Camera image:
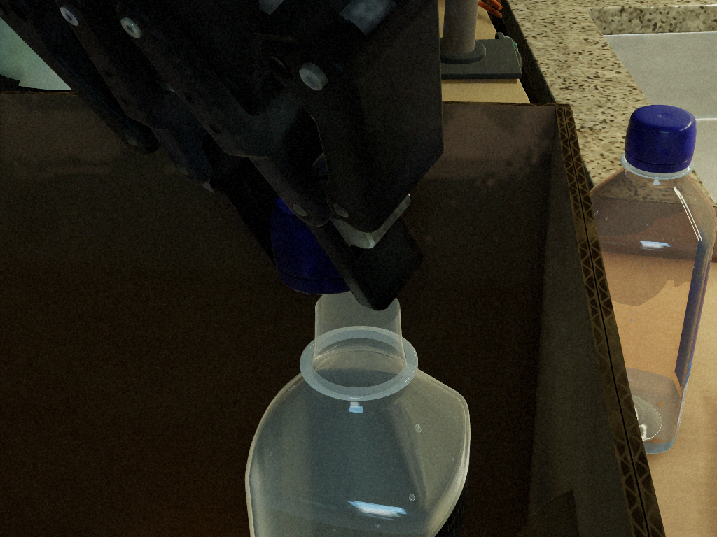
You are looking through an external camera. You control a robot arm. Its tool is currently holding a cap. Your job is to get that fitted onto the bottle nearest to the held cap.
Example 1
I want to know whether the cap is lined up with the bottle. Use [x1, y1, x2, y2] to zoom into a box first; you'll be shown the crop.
[180, 160, 430, 410]
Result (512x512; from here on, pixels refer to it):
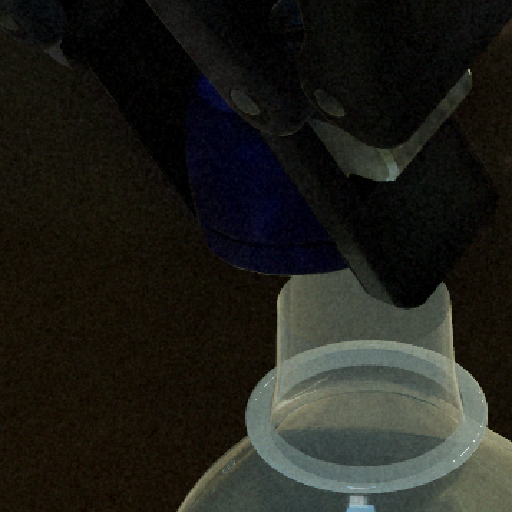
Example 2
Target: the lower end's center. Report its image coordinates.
(313, 222)
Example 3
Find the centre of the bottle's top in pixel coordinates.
(363, 301)
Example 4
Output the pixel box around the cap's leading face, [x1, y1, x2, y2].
[202, 171, 423, 278]
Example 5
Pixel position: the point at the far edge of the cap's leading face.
(313, 172)
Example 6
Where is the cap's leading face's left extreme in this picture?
(202, 234)
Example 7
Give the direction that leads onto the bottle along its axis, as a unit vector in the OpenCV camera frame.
[0.02, 0.85, 0.53]
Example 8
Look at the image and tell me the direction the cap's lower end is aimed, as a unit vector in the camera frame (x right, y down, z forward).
[0.10, 0.88, 0.47]
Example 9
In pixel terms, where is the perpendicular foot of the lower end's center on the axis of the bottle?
(362, 263)
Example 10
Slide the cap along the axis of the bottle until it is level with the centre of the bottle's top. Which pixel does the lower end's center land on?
(314, 259)
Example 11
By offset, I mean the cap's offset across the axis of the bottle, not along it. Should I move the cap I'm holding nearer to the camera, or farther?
I should move it nearer.
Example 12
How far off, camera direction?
10.4 mm too far from the camera.
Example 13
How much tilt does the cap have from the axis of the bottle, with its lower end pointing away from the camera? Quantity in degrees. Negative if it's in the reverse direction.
-4
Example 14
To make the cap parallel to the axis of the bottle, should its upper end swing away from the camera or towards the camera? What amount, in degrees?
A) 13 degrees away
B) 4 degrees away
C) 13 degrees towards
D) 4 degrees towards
D
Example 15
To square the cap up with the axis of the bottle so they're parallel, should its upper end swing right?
yes
